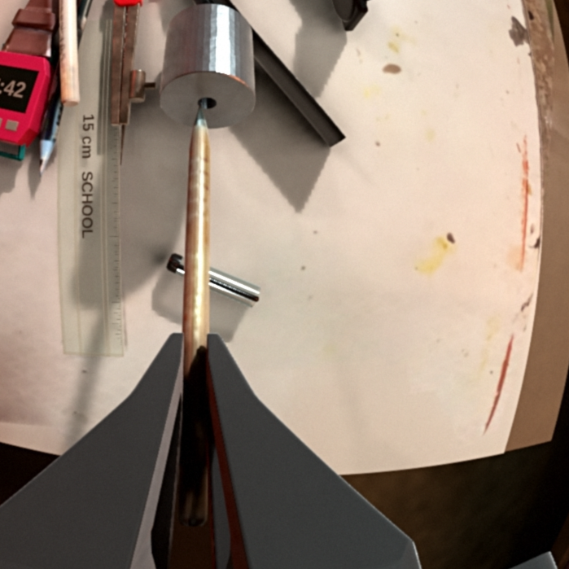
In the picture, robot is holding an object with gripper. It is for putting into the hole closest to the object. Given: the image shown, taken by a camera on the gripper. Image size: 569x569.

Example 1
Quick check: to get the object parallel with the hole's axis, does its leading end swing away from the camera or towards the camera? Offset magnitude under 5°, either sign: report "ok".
Towards
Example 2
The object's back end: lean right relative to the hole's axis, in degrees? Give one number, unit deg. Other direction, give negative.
0.7
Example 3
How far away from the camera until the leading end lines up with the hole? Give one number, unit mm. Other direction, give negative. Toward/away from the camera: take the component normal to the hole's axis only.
1
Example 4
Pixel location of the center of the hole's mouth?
(207, 103)
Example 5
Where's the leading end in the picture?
(200, 105)
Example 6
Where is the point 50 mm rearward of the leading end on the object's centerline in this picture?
(197, 224)
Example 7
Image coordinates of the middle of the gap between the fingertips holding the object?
(195, 350)
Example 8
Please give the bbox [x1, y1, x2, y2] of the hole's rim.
[197, 97, 216, 108]
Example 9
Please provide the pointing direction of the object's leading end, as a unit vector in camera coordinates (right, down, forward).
[0.01, -0.88, 0.48]
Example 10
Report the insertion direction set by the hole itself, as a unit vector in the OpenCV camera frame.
[0.03, -0.94, 0.35]
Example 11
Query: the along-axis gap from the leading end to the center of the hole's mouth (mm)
2 mm
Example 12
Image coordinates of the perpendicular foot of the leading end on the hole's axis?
(206, 107)
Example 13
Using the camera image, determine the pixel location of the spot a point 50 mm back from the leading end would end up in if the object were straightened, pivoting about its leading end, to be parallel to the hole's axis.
(195, 233)
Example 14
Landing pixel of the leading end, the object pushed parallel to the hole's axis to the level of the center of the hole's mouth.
(200, 101)
